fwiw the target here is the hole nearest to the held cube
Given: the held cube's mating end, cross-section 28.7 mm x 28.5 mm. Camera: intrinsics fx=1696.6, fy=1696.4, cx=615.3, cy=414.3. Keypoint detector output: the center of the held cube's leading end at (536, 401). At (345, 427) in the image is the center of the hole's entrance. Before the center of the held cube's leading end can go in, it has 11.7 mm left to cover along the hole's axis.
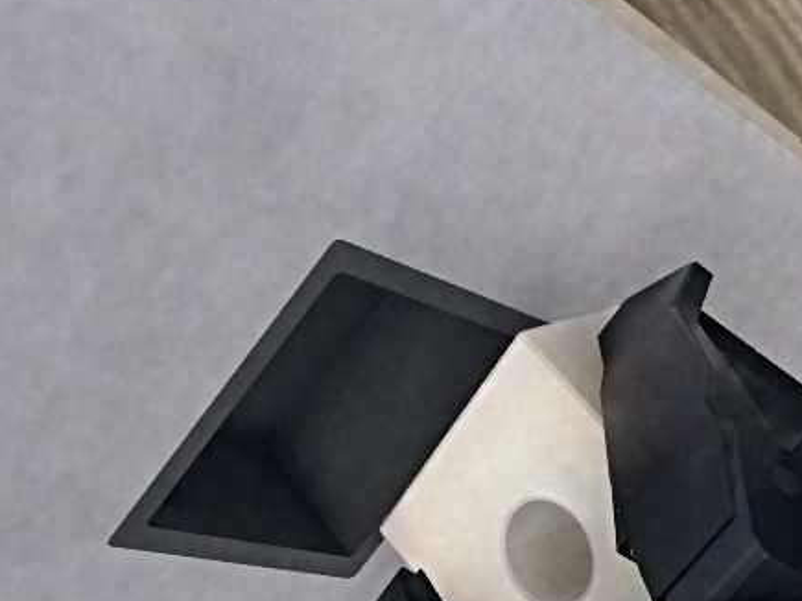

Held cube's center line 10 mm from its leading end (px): (601, 474)
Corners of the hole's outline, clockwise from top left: (337, 270), (524, 340), (351, 557), (144, 526)
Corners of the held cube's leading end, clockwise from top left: (514, 323), (691, 278), (554, 463), (375, 530)
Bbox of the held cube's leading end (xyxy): [375, 278, 691, 530]
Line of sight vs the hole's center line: 55.6°
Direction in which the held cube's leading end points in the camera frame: [-0.64, -0.71, 0.29]
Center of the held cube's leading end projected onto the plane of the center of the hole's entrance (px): (470, 329)

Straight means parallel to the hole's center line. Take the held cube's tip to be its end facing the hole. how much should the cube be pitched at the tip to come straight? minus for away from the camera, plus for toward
-12.1°

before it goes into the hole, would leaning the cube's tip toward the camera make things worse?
yes

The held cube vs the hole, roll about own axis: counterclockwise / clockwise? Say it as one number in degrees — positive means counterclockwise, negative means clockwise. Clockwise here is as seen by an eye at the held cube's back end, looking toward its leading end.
19.6

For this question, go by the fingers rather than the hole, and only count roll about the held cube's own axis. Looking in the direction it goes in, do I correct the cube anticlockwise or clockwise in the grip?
clockwise

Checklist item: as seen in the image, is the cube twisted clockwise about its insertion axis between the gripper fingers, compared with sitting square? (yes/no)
No

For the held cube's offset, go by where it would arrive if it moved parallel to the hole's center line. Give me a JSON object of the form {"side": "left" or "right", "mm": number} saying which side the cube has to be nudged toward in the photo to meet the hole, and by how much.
{"side": "left", "mm": 16}

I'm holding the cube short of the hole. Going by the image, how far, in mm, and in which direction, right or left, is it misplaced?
16 mm, right
